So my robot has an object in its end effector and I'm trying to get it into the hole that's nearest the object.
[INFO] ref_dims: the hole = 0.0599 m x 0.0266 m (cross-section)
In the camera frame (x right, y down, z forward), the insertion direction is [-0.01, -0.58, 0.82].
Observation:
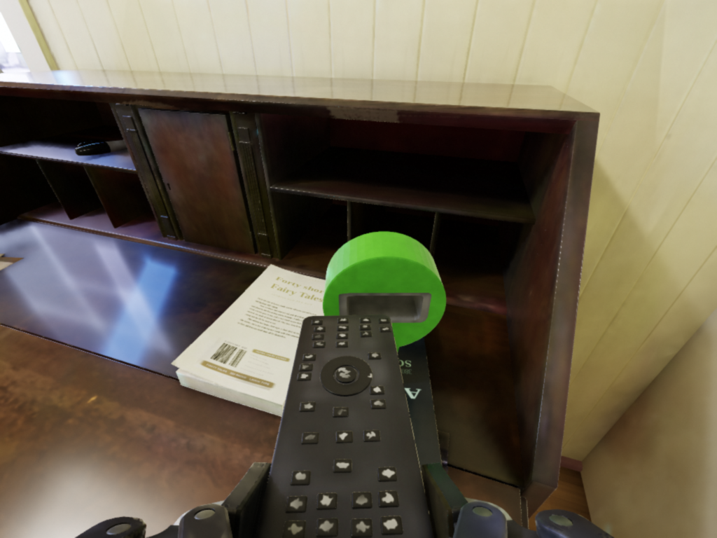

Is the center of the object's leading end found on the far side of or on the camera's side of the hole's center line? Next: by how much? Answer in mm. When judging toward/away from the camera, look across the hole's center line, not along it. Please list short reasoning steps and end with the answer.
Leading end at (347, 328), hole at (384, 308)
Gap along the axis ≈ 34.5 mm
Pushed straight in, it lands at (348, 295)
Its miss has a component of 14.5 px towards the camera
Scale that way ≈ 0.96 px/mm
Offset = 14.5 / 0.96 = 15.1 mm
=> Camera's side, 15.1 mm
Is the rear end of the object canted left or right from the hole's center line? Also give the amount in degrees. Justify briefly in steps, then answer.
Leading end at (347, 328)
50 mm back along its center line: (346, 385)
If it were straight, that would be at (345, 394)
The difference has a component of 2.3 px right
At about 1.82 px/mm, that's 2.3 / 1.82 = 1.3 mm
Its rear end leans asin(1.3 / 50) = 1° that way, so its leading end points left
=> Right, 1 degree
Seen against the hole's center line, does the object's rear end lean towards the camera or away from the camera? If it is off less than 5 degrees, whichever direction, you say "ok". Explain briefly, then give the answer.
If it were straight, the object would be seen about 46° from end-on
It's seen about 37° from end-on
Its rear end leans 46 - 37 = 9° towards the camera, so its leading end points away from the camera
=> Towards
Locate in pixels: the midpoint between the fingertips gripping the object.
(346, 483)
